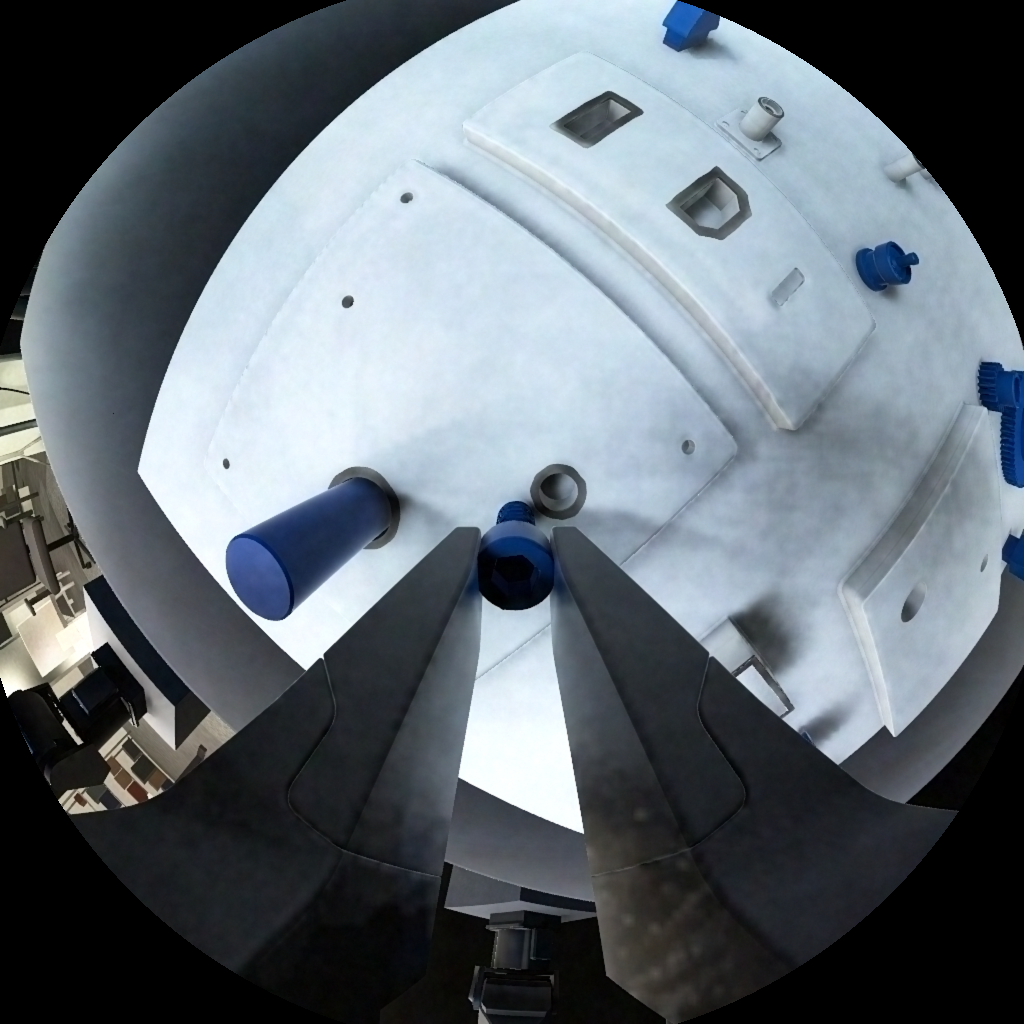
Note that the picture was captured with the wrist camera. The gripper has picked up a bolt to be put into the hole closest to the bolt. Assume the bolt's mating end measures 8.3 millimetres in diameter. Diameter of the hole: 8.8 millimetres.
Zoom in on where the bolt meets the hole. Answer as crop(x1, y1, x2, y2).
crop(400, 430, 590, 620)
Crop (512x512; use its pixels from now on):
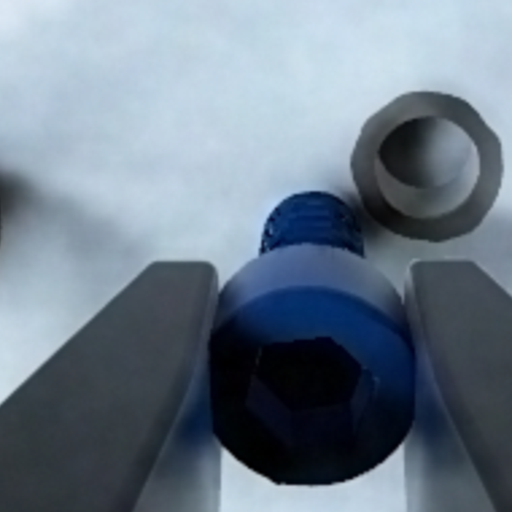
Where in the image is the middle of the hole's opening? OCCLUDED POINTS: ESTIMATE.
(427, 168)
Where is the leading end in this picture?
(312, 236)
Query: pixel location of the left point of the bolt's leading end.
(262, 233)
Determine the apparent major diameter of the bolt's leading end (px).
100
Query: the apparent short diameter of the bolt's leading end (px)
94
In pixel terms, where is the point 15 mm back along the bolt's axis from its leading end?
(311, 304)
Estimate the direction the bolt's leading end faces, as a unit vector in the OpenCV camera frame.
[0.01, -0.30, 0.95]
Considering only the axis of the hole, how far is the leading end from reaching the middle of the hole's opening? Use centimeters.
Unclear from nearly end-on: probably 0.10 to 1.20 cm. A look from the side would settle it.
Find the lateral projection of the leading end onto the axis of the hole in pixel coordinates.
(428, 174)
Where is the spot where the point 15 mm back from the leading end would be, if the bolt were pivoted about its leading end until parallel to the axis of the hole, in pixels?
(295, 304)
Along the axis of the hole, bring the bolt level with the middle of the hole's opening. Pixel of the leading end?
(314, 228)
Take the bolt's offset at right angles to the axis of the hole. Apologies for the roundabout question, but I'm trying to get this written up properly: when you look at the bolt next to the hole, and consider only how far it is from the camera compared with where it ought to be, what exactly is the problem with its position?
It's too far from the camera
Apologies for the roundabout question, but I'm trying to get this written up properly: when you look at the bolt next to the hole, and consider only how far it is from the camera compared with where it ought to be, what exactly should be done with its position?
Move it closer to the camera
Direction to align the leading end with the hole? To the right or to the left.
Right
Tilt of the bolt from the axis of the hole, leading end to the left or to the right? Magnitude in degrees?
4.3° left
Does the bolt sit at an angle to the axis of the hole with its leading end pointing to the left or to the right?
Left
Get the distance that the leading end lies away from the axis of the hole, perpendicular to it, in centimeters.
1.09
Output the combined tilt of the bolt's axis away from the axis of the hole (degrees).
4.3
